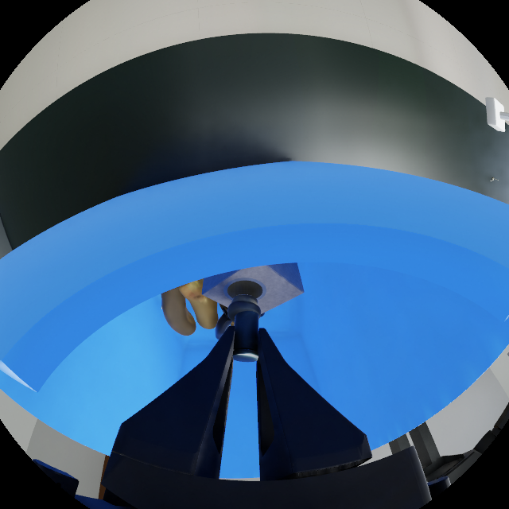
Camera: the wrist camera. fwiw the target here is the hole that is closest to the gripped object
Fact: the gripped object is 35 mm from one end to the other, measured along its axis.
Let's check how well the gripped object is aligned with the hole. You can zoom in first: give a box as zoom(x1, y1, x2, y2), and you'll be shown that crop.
zoom(180, 230, 320, 370)
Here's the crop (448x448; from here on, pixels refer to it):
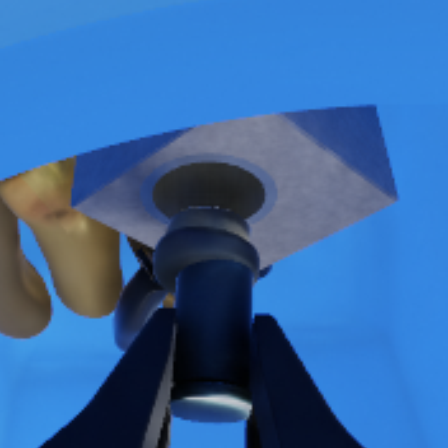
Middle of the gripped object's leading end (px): [209, 224]
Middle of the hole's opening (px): [208, 197]
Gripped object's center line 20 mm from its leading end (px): [202, 325]
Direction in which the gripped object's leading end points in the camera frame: [0.03, -0.71, 0.71]
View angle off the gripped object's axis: 58 deg
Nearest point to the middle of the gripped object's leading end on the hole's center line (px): [209, 225]
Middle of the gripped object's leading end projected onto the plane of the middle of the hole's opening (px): [208, 196]
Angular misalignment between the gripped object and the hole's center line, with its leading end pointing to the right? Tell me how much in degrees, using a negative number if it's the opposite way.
+5
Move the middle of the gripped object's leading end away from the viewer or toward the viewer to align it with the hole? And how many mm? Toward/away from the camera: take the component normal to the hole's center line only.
Away, 0.2 mm
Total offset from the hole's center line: 0.3 mm
